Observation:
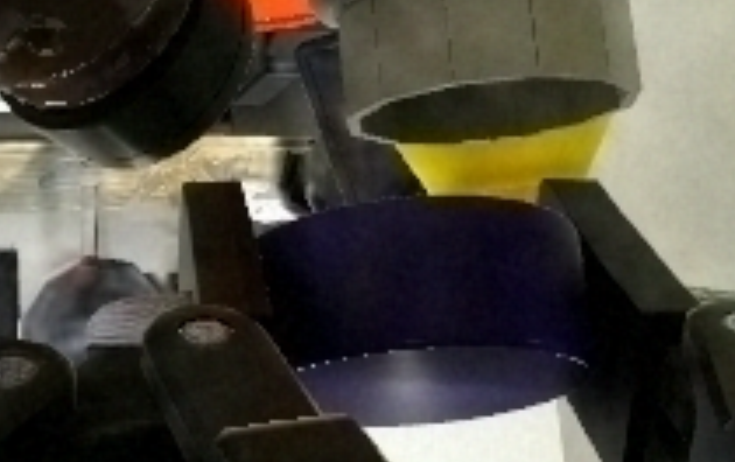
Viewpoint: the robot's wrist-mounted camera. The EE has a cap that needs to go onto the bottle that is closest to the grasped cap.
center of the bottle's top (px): (489, 114)
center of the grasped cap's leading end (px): (402, 253)
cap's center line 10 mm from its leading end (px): (410, 333)
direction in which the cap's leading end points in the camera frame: [-0.02, -0.91, 0.42]
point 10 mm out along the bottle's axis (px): (498, 194)
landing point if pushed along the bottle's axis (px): (389, 123)
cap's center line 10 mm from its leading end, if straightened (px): (410, 336)
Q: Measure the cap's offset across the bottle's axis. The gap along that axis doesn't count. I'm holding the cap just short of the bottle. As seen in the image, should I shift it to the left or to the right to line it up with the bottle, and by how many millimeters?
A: To the right, 12 mm
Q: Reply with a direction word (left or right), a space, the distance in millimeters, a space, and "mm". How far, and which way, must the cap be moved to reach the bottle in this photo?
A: right 12 mm
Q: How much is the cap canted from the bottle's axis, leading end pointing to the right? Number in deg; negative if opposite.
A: -0.4
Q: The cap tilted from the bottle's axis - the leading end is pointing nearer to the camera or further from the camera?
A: further
